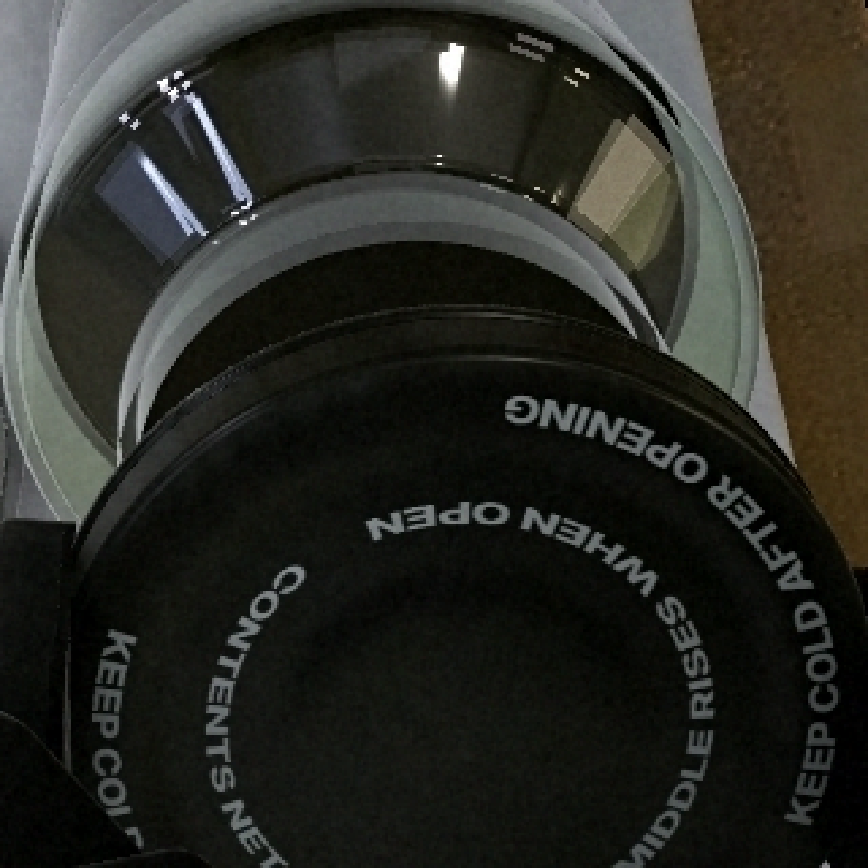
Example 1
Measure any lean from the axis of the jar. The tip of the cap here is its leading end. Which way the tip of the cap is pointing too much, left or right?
It points too much to the left.
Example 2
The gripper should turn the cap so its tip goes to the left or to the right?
So the tip goes to the right.
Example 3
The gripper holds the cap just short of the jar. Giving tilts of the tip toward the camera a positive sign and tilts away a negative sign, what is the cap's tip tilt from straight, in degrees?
-6°
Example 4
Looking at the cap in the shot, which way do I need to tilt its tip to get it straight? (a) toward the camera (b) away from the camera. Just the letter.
a
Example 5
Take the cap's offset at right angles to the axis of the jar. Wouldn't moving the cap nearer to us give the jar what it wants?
No
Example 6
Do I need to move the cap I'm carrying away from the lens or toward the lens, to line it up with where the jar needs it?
I need to move it away from the lens.
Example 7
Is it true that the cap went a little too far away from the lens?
No
